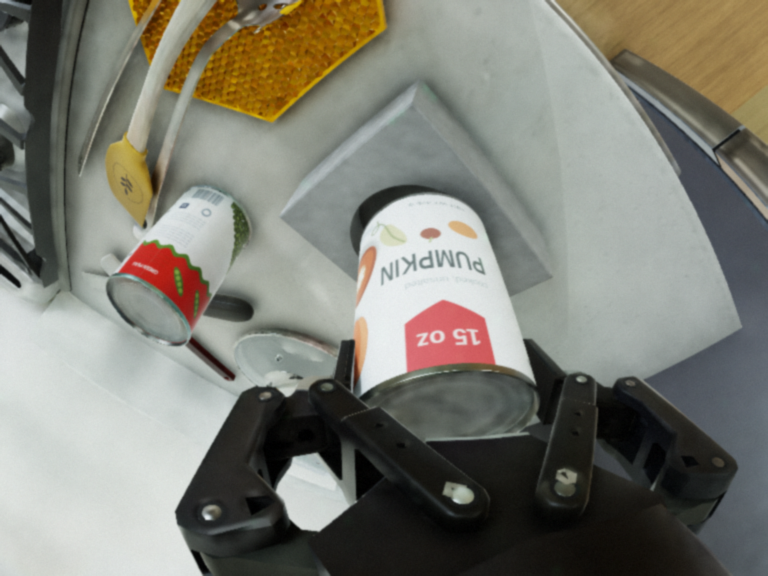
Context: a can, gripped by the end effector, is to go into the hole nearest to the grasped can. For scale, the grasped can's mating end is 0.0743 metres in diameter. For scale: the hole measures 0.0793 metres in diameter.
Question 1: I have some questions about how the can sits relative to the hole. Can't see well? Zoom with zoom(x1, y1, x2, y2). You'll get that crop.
zoom(270, 110, 650, 490)
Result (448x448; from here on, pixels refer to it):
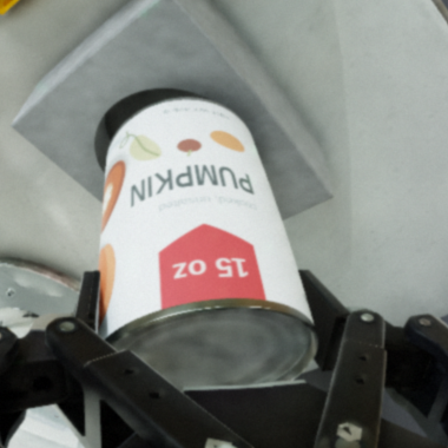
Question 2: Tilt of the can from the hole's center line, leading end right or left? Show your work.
Leading end at (180, 161)
50 mm back along its center line: (191, 234)
If it were straight, that would be at (169, 237)
The difference has a component of 20.5 px right
At about 2.42 px/mm, that's 20.5 / 2.42 = 8.5 mm
Its tail end leans asin(8.5 / 50) = 10° that way, so its leading end points left
So: left
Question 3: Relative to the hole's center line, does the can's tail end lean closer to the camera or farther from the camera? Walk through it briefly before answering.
Leading end at (180, 161)
50 mm back along its center line: (191, 234)
If it were straight, that would be at (169, 237)
The difference has a component of 5.5 px closer to the camera
At about 1.6 px/mm, that's 5.5 / 1.6 = 3.4 mm
Its tail end leans asin(3.4 / 50) = 4° that way, so its leading end points farther from the camera
So: closer
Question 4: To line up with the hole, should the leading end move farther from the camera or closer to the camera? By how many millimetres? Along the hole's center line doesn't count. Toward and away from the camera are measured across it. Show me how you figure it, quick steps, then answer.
Leading end at (180, 161), hole at (168, 153)
Gap along the axis ≈ 10.8 mm
Pushed straight in, it lands at (182, 148)
Its miss has a component of 7.7 px closer to the camera
Scale that way ≈ 1.52 px/mm
Offset = 7.7 / 1.52 = 5.1 mm
So: 5.1 mm farther
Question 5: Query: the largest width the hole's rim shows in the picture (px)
150
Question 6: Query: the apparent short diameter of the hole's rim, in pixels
118
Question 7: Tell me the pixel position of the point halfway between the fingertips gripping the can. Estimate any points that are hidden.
(194, 285)
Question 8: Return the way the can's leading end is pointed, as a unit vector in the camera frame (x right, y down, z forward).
[-0.01, -0.68, 0.74]
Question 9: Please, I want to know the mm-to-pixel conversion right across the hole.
1.9
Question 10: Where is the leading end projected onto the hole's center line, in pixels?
(165, 166)
